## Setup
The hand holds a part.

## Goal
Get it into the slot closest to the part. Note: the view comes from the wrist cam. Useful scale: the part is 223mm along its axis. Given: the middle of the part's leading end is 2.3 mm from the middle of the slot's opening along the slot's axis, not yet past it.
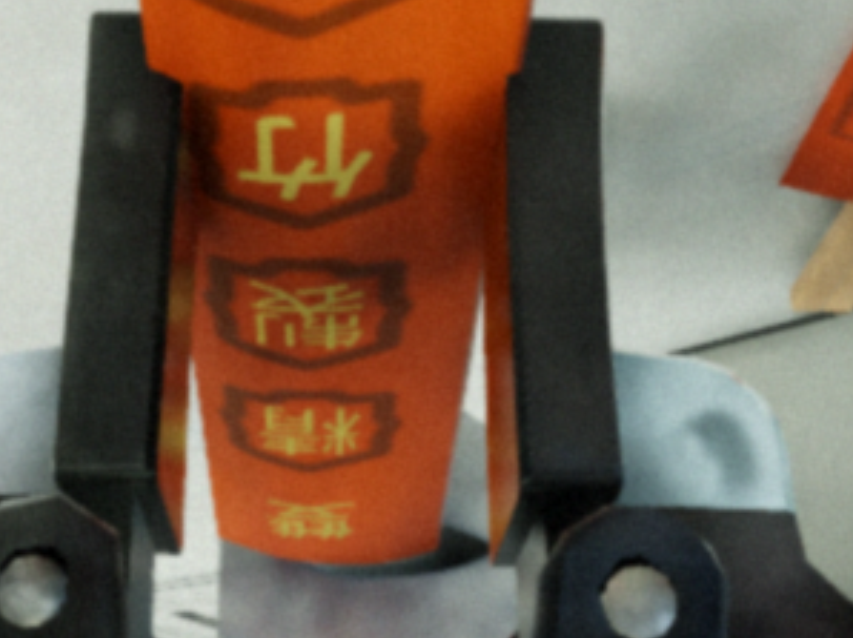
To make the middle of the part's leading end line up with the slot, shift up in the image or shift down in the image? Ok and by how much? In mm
up, 0.4 mm

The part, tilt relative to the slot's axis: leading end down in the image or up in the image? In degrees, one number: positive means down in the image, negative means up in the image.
6

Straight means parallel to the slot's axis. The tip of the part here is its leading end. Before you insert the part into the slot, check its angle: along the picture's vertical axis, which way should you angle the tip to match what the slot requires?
Up

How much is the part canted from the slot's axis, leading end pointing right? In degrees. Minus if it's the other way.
-1
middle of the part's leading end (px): [327, 545]
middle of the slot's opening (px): [383, 545]
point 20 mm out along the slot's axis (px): [388, 505]
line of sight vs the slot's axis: 13°
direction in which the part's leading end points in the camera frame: [0.03, 0.45, 0.89]
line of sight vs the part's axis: 19°
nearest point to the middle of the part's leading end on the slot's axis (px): [384, 541]
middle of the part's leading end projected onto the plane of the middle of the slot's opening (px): [327, 549]
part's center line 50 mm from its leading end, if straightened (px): [327, 426]
